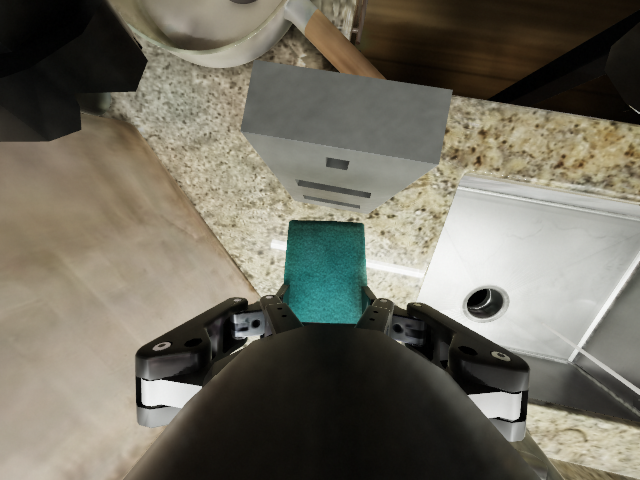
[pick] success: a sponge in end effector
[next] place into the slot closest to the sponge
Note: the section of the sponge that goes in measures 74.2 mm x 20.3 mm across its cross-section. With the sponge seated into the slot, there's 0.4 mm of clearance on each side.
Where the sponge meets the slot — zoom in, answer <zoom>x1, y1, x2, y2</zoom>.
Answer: <zoom>240, 140, 440, 340</zoom>
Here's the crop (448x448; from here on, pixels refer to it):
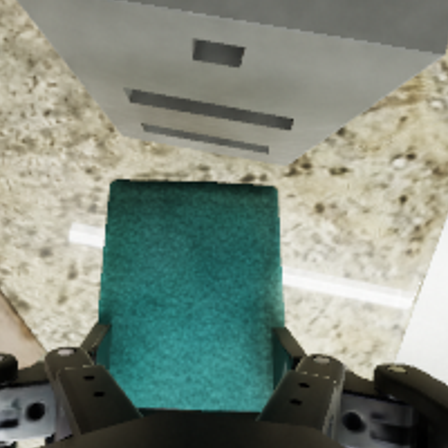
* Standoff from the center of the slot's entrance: 34 mm
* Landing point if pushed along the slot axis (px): (210, 110)
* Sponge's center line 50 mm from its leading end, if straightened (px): (174, 300)
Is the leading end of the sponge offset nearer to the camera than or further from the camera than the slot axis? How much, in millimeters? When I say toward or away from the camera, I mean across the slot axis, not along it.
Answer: Can't tell exactly from this view: somewhere between 10 mm nearer and 5 mm further. A closer look or another angle would help.
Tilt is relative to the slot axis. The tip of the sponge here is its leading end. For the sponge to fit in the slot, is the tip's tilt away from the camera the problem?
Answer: Yes
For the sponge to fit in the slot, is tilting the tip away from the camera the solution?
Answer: No
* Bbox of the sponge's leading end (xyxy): [112, 177, 273, 196]
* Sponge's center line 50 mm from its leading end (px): (193, 303)
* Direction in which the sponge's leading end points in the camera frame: [0.02, -0.96, 0.26]
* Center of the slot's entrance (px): (210, 110)
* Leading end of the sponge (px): (195, 187)
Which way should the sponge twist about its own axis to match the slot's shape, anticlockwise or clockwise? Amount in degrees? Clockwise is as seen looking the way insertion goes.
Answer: 0°
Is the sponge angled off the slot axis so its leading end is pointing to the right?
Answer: No
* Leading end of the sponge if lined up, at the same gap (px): (195, 187)
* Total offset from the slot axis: 1 mm
